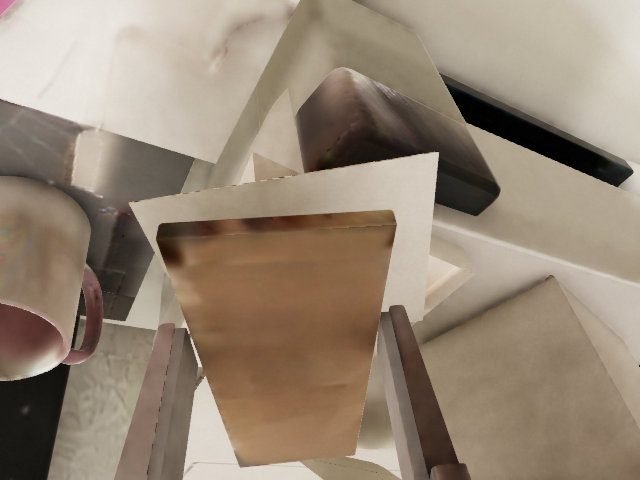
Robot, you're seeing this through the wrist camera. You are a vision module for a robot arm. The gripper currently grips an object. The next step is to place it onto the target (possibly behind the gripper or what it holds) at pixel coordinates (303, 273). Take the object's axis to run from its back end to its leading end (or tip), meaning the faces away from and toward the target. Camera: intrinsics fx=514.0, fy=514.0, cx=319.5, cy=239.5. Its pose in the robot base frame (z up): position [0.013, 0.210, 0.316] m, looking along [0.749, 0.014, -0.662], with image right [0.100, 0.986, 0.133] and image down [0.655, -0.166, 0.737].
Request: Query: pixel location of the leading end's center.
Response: [292, 368]

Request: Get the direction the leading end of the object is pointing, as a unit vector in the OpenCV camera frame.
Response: [-0.07, -0.73, 0.68]

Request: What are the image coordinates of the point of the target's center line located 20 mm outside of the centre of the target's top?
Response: [309, 315]

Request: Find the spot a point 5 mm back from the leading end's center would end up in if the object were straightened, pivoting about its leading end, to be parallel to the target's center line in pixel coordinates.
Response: [293, 382]

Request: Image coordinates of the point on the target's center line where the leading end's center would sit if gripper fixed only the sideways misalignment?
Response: [318, 372]

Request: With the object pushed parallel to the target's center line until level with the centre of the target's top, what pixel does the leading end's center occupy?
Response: [281, 266]

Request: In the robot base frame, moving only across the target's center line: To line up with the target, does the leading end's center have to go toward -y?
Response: no

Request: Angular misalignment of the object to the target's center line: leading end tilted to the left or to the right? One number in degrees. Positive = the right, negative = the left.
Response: +3.3

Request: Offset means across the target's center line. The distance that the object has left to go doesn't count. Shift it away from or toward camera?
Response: Away

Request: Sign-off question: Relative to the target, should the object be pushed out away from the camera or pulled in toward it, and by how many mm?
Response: Out away from the camera, 5.6 mm

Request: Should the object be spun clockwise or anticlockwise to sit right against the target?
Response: anticlockwise

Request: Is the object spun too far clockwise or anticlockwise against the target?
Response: clockwise

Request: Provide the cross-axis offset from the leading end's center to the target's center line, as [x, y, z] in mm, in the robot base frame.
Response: [6.1, 7.9, 0.0]

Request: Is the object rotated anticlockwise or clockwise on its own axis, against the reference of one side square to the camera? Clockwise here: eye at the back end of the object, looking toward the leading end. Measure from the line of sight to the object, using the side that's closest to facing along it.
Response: anticlockwise

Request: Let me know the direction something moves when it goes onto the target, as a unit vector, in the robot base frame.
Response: [0.00, 0.00, -1.00]

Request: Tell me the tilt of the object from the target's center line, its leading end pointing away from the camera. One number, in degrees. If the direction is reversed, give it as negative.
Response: +1.3

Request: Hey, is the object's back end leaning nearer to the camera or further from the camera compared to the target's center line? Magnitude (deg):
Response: nearer, 1.3°

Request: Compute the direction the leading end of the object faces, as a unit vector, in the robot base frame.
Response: [0.03, 0.06, -1.00]

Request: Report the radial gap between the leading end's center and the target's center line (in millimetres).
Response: 10.0 mm
